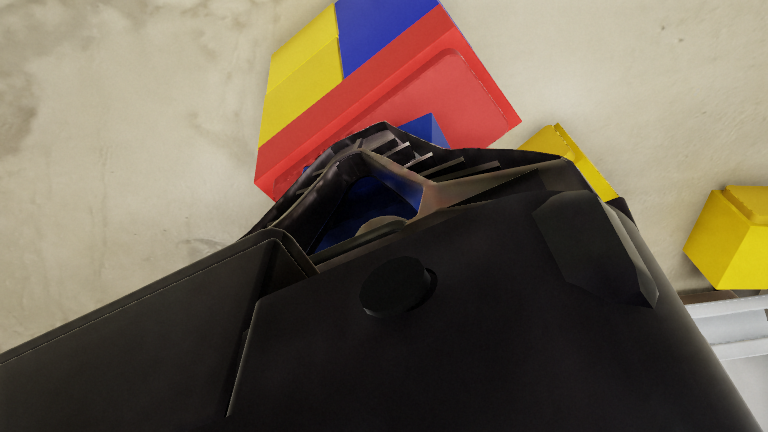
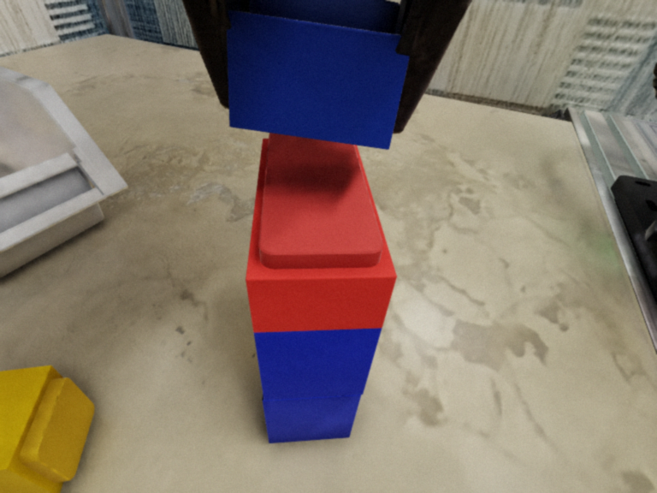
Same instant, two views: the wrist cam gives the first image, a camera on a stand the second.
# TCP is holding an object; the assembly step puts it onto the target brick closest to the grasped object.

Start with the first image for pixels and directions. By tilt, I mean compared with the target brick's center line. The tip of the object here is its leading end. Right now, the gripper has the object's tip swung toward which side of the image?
Right
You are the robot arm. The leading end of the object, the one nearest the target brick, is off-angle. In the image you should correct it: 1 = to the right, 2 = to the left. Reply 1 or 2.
2
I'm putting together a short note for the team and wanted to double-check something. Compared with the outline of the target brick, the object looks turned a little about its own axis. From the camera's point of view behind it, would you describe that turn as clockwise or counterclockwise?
Clockwise
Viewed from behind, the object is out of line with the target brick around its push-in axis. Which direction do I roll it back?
Counterclockwise
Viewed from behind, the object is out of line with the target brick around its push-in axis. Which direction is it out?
Clockwise
